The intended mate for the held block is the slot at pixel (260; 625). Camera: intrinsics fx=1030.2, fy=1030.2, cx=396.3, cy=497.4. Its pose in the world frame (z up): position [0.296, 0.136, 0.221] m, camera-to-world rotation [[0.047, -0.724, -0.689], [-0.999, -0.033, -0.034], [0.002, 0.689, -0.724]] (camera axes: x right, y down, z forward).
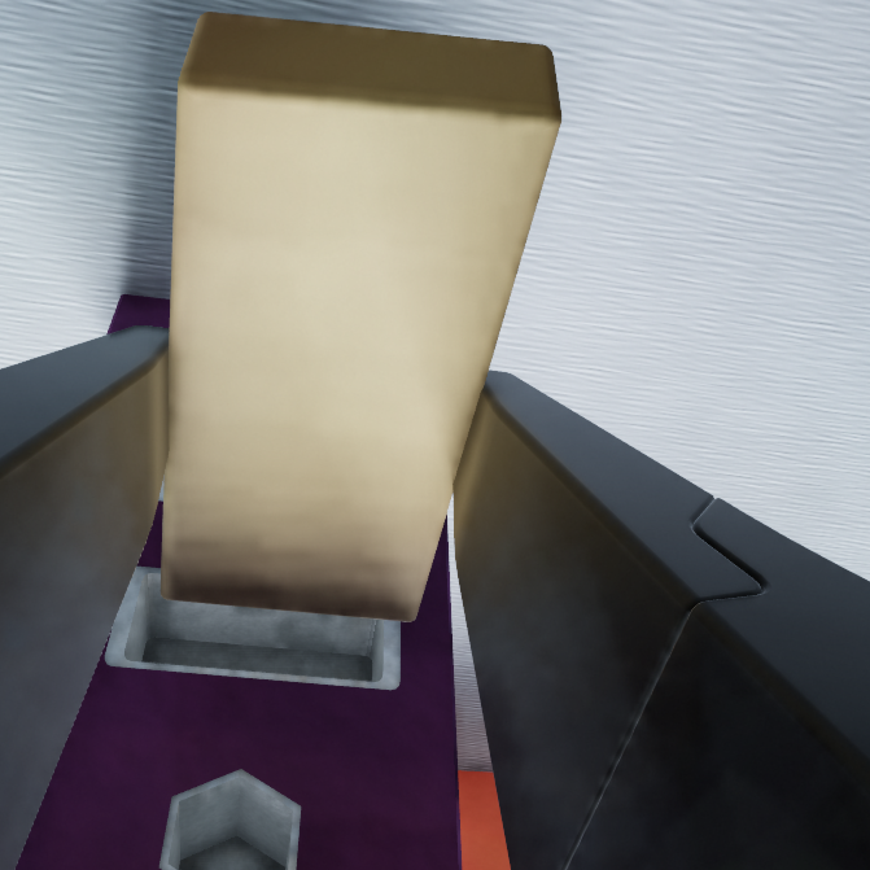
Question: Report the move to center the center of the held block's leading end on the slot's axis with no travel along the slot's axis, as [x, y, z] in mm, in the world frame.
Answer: [0.4, 4.2, -12.0]

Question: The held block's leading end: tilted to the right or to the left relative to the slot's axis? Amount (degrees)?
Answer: 1 degree right

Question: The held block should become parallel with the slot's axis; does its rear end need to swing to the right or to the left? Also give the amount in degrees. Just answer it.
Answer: 1 degree right

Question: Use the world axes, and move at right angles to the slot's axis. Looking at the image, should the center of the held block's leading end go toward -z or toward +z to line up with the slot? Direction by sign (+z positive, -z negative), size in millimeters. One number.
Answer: -12.0

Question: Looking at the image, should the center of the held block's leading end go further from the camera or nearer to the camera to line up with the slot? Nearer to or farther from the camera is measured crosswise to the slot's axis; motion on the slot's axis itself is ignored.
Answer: Further

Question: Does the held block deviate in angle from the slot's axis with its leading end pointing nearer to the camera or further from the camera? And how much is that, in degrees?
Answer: 7 degrees further

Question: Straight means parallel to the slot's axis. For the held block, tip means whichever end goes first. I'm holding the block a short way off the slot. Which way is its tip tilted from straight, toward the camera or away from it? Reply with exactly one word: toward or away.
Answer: away

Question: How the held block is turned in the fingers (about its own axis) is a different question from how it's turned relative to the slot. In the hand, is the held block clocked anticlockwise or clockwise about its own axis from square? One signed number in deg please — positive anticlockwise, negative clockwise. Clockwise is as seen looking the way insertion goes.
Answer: 0

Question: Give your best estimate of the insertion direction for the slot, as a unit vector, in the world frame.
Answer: [-1.00, 0.09, 0.00]

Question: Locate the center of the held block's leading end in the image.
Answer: (293, 577)

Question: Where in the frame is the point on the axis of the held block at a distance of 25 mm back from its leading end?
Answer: (303, 441)

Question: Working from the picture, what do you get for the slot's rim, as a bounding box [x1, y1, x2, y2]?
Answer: [122, 572, 384, 682]

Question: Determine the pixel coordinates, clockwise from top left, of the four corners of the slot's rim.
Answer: (144, 572), (384, 594), (382, 682), (122, 660)

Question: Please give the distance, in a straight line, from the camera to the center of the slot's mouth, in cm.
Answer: 15.6 cm

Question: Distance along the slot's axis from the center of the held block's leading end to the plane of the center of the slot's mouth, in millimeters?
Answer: 24.8 mm

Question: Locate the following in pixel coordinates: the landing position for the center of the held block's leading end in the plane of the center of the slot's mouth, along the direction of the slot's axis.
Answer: (281, 694)

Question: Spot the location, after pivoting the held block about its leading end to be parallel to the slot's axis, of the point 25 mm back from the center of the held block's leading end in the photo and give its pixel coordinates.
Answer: (308, 422)
